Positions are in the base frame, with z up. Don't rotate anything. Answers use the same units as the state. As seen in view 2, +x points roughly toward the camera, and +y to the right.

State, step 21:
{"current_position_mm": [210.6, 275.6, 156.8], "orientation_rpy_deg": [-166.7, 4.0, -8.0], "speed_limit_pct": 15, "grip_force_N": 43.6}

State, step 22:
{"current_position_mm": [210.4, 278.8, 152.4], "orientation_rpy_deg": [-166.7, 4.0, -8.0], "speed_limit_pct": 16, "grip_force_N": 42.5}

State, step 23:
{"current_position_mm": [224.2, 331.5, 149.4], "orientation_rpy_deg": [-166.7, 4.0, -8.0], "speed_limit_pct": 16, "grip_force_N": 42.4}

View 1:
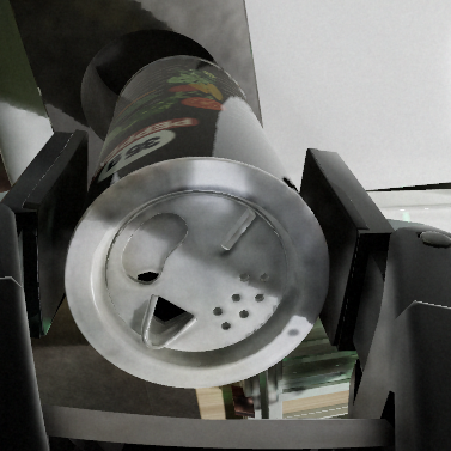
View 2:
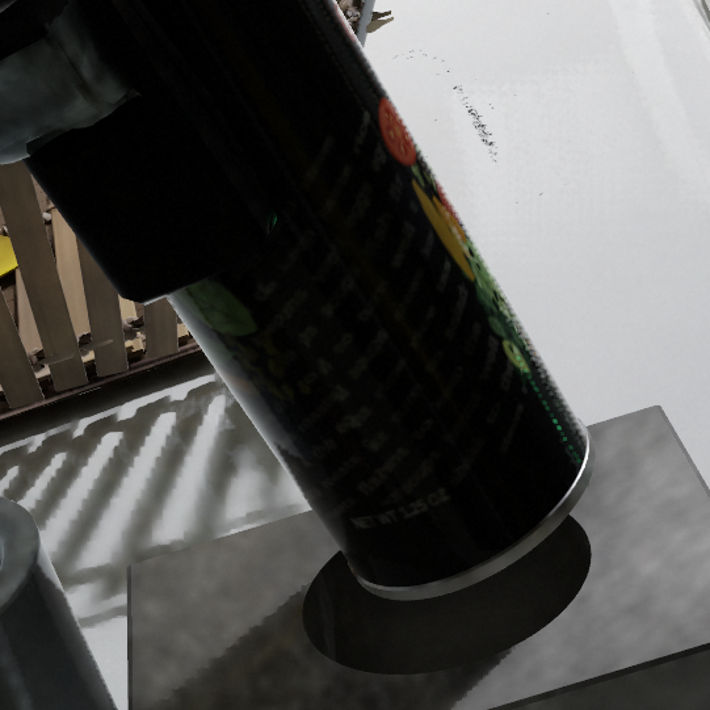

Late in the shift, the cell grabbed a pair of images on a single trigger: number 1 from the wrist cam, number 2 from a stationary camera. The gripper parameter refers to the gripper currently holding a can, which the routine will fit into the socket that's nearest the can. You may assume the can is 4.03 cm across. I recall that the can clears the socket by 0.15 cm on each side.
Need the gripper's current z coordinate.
149.4 mm

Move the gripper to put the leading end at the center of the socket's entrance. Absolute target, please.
[232.3, 325.5, 143.3]

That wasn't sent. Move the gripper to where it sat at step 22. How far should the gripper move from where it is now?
[-13.8, -52.7, 3.0]
